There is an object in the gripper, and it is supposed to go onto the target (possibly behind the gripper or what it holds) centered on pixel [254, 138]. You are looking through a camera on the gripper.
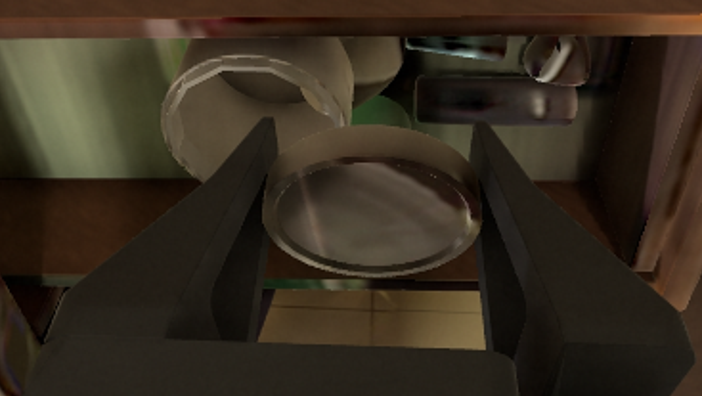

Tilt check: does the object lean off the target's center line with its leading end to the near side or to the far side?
Near side
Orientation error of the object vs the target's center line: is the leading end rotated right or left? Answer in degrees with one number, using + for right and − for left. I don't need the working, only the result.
-1
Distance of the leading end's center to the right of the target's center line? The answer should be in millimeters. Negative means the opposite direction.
32
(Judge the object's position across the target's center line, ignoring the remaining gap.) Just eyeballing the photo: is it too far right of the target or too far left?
It's too far right.
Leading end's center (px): (371, 193)
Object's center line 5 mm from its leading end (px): (371, 210)
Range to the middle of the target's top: 17.3 cm
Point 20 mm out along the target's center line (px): (241, 192)
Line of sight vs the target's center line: 42 degrees
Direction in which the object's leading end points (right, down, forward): [0.04, -0.73, 0.68]
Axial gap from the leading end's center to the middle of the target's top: 14 mm
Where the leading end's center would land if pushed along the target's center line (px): (372, 156)
